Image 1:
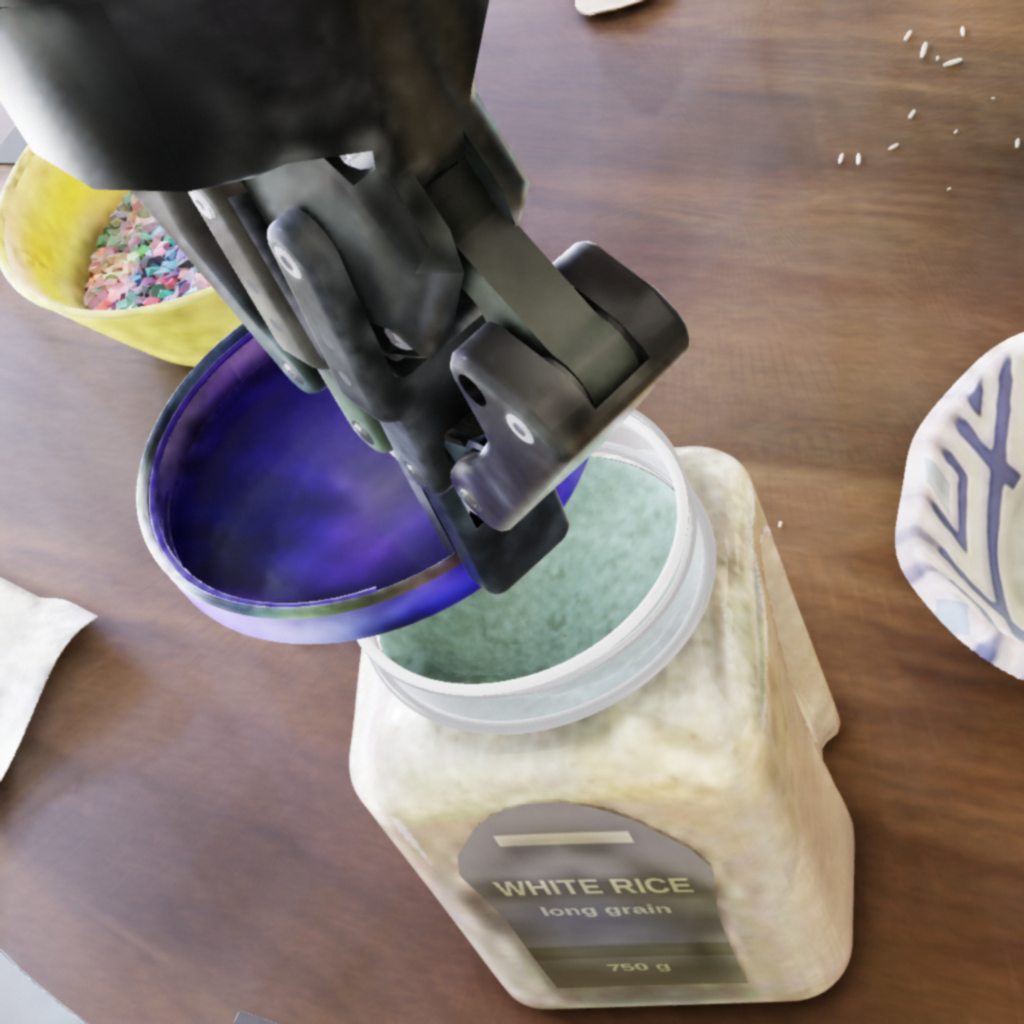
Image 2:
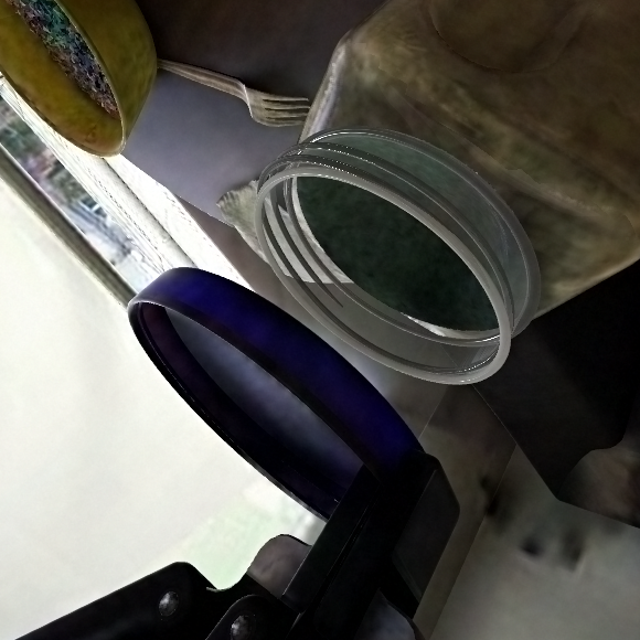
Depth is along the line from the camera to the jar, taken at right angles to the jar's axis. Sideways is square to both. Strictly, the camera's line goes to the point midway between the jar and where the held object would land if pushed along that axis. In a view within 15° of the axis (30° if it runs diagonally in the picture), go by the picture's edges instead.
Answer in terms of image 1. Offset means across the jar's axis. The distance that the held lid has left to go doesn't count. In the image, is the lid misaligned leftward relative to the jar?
Yes
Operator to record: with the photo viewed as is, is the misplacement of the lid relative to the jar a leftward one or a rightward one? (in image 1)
Leftward
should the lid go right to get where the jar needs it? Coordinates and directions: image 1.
yes
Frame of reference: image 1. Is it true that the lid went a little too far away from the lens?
Yes
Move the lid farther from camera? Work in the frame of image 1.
No
